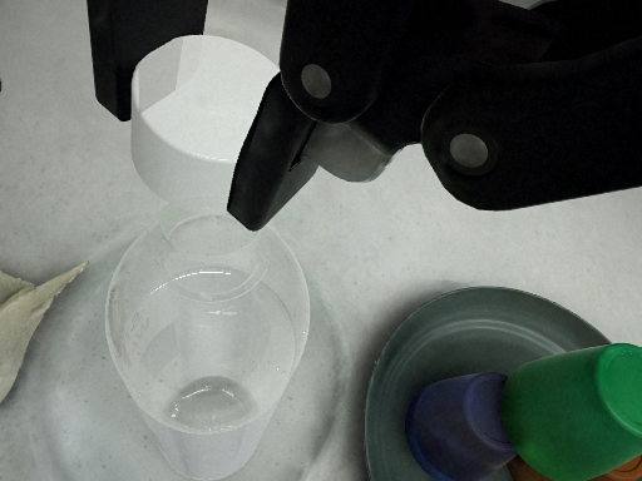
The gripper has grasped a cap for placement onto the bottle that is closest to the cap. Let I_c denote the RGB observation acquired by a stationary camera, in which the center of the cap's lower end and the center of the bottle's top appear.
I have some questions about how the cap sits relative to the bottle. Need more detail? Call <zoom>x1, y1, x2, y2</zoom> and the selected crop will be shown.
<zoom>50, 40, 400, 390</zoom>
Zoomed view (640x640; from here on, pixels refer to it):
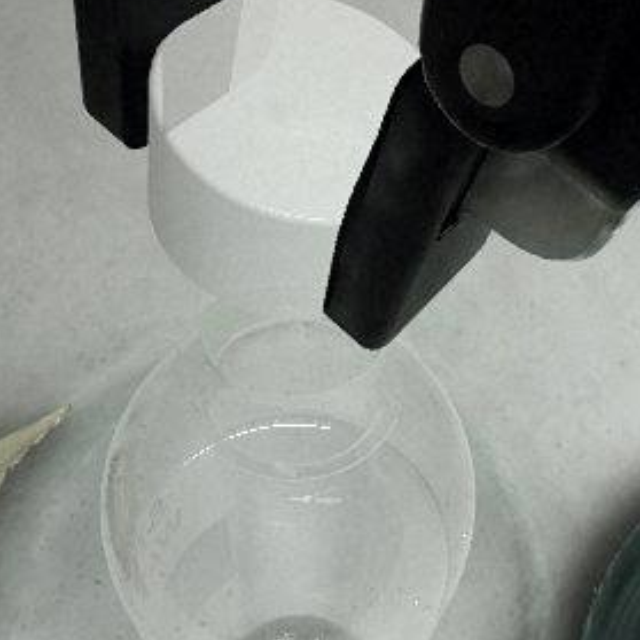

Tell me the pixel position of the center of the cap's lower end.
(287, 205)

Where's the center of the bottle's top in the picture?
(296, 375)

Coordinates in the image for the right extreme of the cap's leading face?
(414, 219)

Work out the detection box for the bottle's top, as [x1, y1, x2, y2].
[182, 285, 404, 475]

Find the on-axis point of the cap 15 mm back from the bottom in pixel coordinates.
(306, 116)

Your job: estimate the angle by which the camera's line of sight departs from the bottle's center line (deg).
29.3°

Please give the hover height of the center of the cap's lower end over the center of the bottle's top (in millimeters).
42.1 mm

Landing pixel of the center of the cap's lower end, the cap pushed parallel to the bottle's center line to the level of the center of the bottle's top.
(287, 384)

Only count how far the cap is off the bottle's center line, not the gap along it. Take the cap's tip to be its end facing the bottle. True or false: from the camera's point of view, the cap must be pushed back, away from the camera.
True

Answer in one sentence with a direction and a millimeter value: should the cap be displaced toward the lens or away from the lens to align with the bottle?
It should be displaced 1.6 mm away from the lens.

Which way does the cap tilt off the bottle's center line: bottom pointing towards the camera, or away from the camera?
Away

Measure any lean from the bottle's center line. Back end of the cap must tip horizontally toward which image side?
Left

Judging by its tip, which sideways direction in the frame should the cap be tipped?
Right
